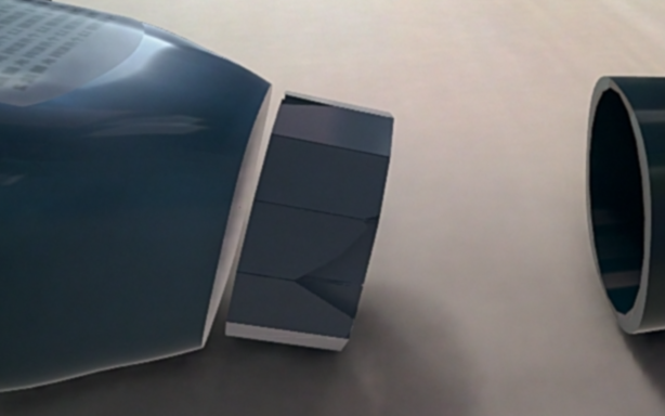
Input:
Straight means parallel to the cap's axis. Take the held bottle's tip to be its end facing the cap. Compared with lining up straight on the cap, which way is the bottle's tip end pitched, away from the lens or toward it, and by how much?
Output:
Away from the lens, 7°

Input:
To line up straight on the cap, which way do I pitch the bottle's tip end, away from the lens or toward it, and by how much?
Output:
Toward the lens, 7°

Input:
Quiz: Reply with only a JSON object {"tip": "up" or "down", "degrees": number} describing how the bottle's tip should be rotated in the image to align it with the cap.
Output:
{"tip": "up", "degrees": 14}

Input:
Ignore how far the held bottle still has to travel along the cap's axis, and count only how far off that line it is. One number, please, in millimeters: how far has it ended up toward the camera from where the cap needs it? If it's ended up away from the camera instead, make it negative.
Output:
-1 mm

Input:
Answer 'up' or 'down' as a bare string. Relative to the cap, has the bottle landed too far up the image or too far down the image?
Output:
down

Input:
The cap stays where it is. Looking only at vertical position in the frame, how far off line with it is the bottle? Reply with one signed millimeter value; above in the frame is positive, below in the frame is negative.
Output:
-2 mm

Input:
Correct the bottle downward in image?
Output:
No
